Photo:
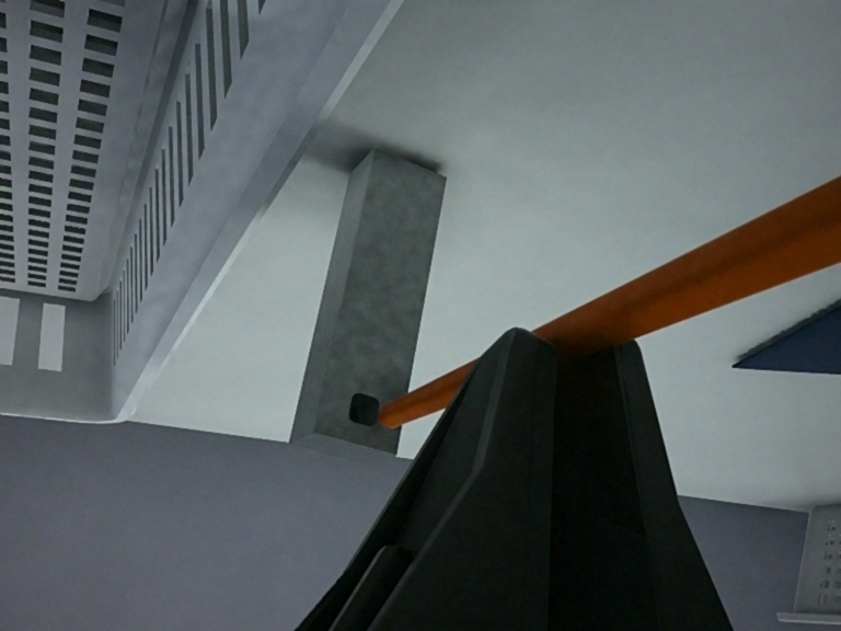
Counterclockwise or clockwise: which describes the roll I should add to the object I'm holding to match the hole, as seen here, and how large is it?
Counterclockwise, 14°.
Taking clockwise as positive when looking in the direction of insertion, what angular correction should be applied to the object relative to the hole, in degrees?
-14°
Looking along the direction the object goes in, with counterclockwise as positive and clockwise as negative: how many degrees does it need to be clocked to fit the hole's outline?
14°
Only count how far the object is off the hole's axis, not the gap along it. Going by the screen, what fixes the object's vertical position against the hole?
Bring it higher
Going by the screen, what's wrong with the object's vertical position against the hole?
It's low
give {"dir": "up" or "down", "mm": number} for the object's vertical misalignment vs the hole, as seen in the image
{"dir": "down", "mm": 3.1}
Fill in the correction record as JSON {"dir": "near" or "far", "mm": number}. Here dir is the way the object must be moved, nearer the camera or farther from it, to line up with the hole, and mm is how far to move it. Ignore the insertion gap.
{"dir": "near", "mm": 2.0}
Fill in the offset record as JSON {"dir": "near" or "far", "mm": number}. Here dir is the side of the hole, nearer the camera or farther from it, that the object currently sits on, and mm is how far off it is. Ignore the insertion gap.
{"dir": "far", "mm": 2.0}
